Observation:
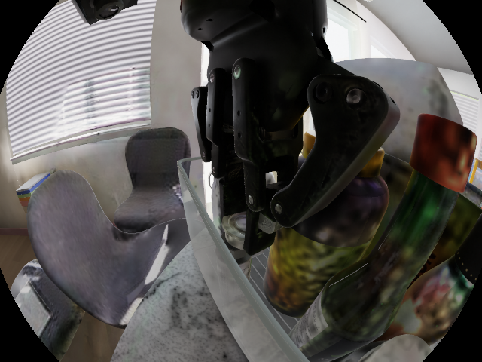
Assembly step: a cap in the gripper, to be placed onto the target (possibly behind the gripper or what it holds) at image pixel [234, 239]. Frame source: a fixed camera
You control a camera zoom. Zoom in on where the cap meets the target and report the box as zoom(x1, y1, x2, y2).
zoom(190, 190, 290, 290)
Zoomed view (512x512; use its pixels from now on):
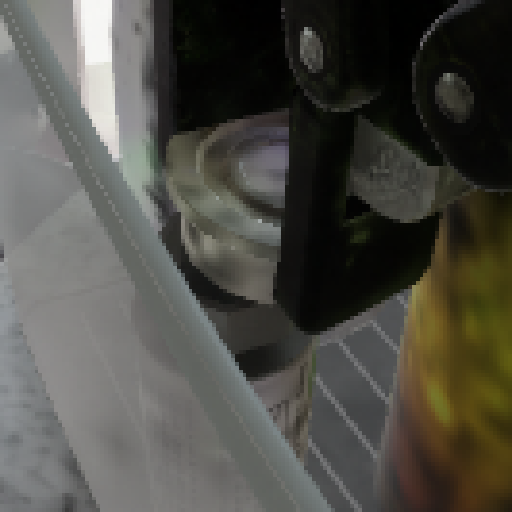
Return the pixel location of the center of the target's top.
(228, 252)
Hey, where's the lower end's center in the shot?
(281, 240)
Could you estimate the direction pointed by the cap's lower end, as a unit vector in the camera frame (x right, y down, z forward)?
[-0.15, 0.92, 0.37]
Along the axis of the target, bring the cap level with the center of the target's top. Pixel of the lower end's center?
(280, 250)
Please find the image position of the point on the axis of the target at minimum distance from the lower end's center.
(228, 242)
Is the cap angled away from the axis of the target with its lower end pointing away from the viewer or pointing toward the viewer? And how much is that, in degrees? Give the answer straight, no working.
3° toward
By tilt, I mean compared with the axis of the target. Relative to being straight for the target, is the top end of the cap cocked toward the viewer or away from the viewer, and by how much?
Away from the viewer, 3°
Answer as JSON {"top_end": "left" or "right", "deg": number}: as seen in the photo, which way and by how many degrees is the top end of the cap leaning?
{"top_end": "right", "deg": 7}
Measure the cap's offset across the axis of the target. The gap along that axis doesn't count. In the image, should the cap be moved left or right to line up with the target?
Left
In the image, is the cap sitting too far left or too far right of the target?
Right
